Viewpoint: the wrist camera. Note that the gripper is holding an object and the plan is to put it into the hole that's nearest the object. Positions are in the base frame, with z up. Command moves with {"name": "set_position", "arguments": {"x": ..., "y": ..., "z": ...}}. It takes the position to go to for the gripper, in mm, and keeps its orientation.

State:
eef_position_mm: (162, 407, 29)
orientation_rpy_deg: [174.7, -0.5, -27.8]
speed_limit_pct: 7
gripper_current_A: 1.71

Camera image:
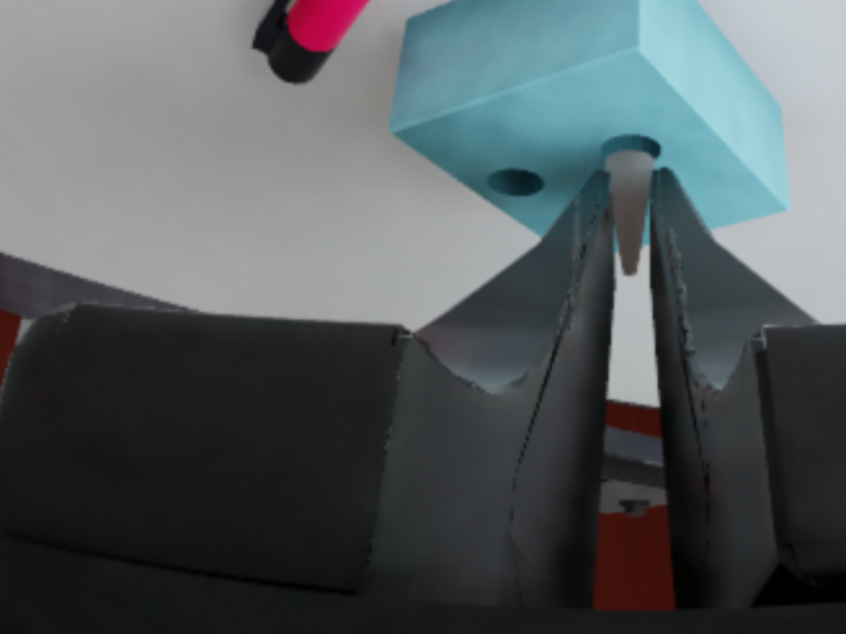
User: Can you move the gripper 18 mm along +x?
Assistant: {"name": "set_position", "arguments": {"x": 180, "y": 407, "z": 29}}
